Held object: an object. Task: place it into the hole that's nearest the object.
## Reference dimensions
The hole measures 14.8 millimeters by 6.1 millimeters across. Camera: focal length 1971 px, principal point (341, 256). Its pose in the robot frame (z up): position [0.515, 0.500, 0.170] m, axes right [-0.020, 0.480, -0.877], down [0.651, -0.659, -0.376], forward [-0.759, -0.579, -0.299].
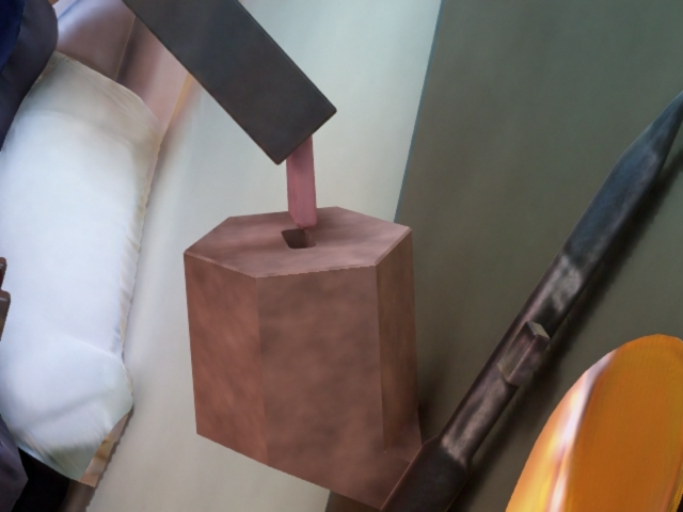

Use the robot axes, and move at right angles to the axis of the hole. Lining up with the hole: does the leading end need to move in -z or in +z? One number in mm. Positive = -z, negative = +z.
-2
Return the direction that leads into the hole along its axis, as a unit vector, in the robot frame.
[0.38, -0.78, -0.49]
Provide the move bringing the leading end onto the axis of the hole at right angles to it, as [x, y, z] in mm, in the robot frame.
[9.6, 3.2, 2.4]
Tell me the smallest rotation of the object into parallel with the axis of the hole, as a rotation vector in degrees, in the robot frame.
[0, 1, -1]
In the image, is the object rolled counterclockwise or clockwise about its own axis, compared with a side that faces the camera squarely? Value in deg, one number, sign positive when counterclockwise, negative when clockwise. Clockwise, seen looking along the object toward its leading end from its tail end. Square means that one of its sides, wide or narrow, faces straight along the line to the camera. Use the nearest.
9
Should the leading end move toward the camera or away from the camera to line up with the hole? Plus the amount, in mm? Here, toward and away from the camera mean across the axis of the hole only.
toward, 10 mm
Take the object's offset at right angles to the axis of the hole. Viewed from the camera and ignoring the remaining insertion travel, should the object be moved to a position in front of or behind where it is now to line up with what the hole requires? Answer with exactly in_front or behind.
in_front
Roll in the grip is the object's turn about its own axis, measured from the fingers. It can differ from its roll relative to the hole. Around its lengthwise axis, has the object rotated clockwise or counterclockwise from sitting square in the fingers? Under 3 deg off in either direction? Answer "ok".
ok
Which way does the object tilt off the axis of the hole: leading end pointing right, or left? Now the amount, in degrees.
0 deg
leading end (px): (302, 221)
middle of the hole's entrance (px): (298, 238)
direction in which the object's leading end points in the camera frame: [0.04, 0.96, 0.29]
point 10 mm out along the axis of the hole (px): (296, 195)
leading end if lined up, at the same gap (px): (298, 235)
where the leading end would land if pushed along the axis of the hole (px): (303, 224)
